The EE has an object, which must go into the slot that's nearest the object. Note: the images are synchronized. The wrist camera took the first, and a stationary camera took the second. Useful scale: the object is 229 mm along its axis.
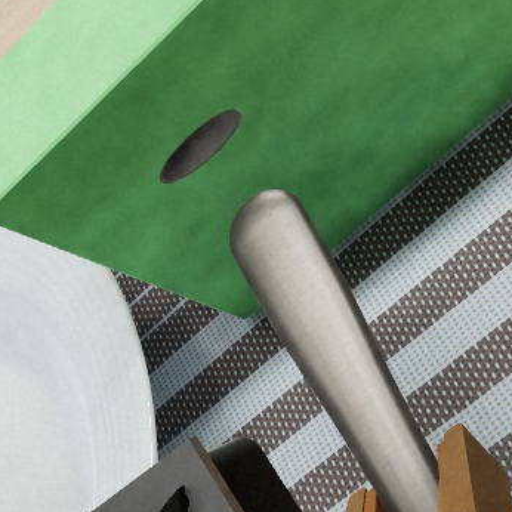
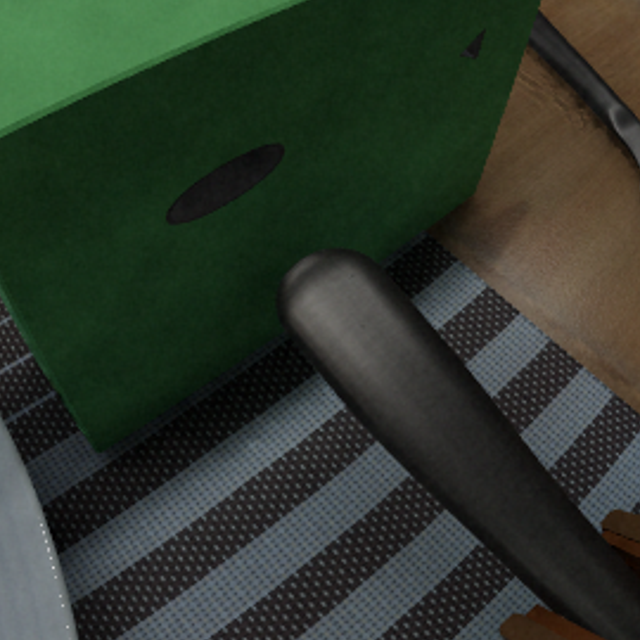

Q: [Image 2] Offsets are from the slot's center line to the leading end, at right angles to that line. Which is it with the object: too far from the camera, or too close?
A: Too far from the camera, 5.8 mm.
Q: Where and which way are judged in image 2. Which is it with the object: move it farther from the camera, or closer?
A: Move it closer to the camera, 5.8 mm.
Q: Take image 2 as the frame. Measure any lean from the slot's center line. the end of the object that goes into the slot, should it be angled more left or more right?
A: left
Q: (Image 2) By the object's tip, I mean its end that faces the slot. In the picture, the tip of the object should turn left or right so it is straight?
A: left
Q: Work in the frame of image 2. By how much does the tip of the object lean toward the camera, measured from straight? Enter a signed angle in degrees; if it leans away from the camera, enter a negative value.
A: 6°
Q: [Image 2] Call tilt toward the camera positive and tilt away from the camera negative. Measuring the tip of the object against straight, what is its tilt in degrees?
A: +6°
